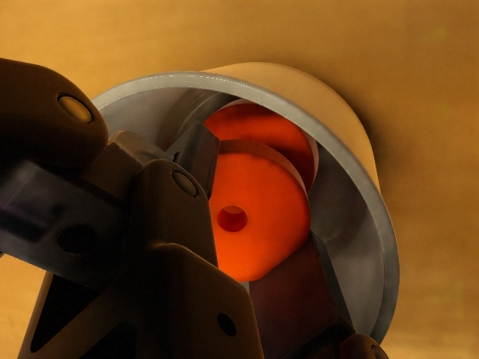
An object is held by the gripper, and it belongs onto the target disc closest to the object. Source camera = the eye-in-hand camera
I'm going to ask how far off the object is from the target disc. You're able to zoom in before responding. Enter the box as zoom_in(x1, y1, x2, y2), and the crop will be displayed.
zoom_in(110, 70, 350, 310)
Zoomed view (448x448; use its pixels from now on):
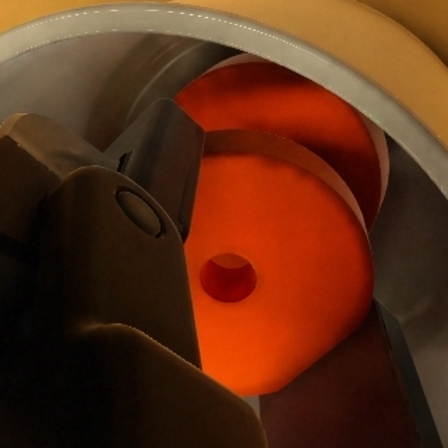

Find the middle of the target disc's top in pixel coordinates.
(260, 180)

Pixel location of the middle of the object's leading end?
(237, 249)

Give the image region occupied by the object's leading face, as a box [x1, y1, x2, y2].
[109, 126, 366, 358]

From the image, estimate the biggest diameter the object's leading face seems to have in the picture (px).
258

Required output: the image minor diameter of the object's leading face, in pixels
230

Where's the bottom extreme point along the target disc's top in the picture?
(259, 287)

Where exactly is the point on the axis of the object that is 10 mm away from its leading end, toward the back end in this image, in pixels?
(235, 284)

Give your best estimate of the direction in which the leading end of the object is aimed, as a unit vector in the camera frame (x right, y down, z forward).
[0.02, -0.40, 0.91]

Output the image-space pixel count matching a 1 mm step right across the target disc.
6.3

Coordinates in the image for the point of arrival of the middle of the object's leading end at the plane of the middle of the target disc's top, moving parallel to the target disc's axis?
(262, 214)

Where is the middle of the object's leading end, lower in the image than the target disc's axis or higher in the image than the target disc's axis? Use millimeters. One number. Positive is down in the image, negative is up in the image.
+5.6

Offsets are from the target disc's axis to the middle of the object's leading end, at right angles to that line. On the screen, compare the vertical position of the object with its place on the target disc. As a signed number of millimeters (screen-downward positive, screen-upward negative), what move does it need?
-5.6 mm

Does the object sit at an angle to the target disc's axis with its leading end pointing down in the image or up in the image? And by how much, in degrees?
1° up

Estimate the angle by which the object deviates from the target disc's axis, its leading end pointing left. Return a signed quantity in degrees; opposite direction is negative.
+16

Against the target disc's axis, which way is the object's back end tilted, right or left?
Right
